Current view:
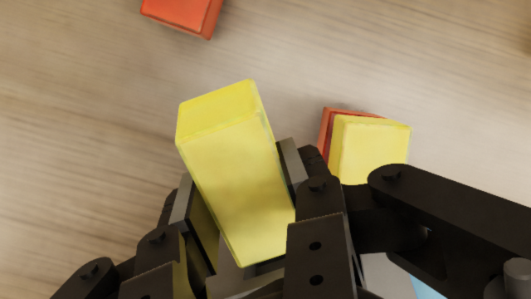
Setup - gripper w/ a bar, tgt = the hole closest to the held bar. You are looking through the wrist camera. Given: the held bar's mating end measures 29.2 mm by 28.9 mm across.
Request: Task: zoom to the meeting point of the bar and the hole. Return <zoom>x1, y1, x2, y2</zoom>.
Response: <zoom>140, 9, 430, 299</zoom>
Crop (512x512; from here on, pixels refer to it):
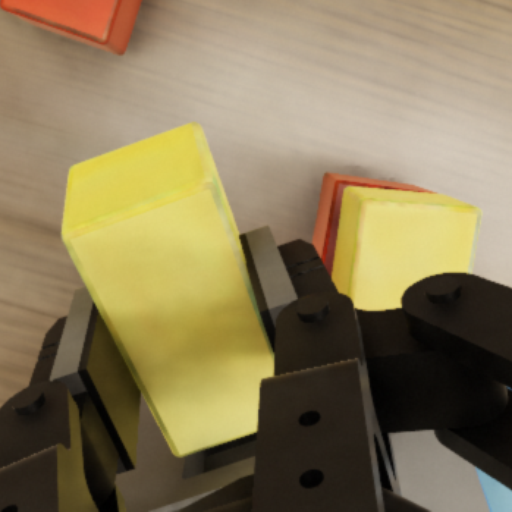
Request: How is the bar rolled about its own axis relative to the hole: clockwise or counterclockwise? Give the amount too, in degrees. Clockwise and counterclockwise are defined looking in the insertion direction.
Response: Counterclockwise, 2°
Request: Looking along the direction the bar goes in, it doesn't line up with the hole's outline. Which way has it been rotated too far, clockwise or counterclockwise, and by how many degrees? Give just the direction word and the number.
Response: counterclockwise 2
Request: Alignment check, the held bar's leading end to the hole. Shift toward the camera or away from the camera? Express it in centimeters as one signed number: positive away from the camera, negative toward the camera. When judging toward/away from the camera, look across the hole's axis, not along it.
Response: 0.4
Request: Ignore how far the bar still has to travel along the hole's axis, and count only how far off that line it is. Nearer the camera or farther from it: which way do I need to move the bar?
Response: Farther from it.
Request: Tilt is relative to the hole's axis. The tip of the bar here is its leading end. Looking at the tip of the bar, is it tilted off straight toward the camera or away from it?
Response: Away
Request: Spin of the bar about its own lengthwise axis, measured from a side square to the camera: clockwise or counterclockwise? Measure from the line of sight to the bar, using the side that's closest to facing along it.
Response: Clockwise
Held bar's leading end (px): (229, 395)
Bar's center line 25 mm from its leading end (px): (195, 315)
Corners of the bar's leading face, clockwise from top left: (166, 374), (275, 337), (302, 419), (175, 462)
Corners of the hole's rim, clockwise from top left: (191, 424), (299, 387), (309, 438), (181, 480)
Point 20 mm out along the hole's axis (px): (215, 356)
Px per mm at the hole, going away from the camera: 1.7
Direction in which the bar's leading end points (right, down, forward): [0.30, 0.80, 0.52]
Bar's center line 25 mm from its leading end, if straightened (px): (191, 298)
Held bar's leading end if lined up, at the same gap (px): (228, 389)
